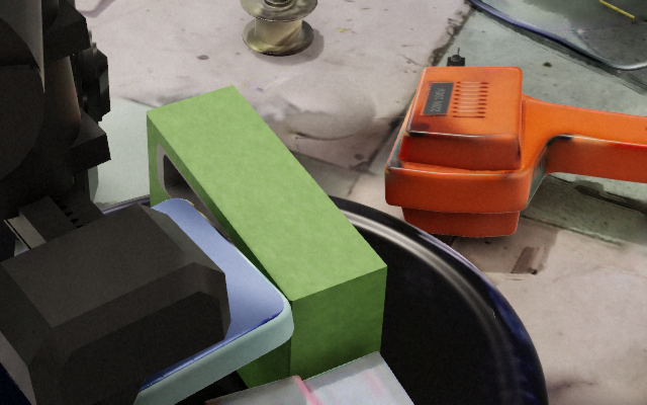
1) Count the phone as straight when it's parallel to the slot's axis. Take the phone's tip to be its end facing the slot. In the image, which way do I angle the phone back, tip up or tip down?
Tip down
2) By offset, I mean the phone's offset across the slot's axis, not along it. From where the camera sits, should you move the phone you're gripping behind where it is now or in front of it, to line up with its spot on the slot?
Behind
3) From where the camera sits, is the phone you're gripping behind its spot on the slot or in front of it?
In front
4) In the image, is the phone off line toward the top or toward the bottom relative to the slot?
Toward the bottom
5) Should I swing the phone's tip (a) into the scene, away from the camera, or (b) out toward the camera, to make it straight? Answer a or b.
a
